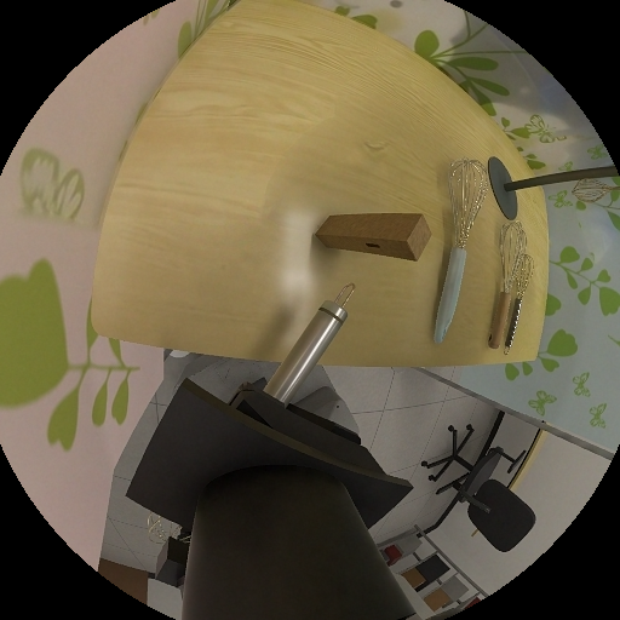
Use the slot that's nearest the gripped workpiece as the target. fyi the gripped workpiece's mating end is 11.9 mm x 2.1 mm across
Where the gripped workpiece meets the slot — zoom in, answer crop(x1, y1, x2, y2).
crop(290, 210, 420, 340)
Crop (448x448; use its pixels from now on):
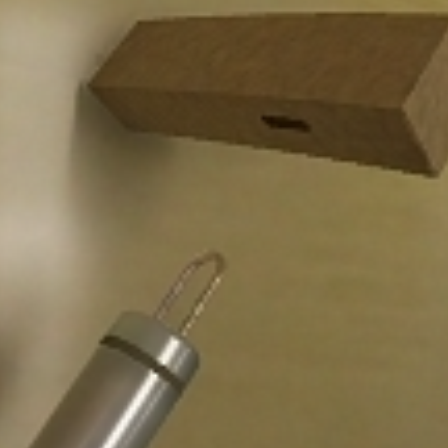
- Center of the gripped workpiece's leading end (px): [217, 252]
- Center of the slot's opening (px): [285, 123]
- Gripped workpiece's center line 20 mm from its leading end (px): [165, 331]
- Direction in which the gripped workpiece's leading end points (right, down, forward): [0.56, -0.81, 0.16]
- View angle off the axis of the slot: 63.1 degrees
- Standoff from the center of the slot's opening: 29.7 mm
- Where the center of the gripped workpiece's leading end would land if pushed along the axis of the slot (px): [290, 143]
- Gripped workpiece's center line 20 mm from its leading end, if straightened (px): [162, 331]
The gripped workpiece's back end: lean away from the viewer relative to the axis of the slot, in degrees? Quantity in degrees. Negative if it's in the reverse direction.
-3.9
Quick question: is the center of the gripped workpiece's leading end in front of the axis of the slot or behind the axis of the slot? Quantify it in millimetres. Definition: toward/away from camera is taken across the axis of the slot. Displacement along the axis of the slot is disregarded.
Behind, 6.5 mm
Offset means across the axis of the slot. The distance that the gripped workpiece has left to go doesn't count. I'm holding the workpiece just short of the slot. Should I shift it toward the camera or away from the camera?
I should shift it toward the camera.
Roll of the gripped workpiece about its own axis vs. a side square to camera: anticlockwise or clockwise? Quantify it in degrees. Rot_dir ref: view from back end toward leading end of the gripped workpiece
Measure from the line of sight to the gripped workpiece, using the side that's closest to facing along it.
Can't tell exactly from this view: probably between 64.0 degrees clockwise and 30.0 degrees clockwise. A closer look or another angle would help.
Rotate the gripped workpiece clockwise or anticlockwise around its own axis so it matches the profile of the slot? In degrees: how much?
Unclear from this view: probably between 34.0 degrees clockwise and 0.0 degrees. I'd look again from closer, or from another side.
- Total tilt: 4.1 degrees
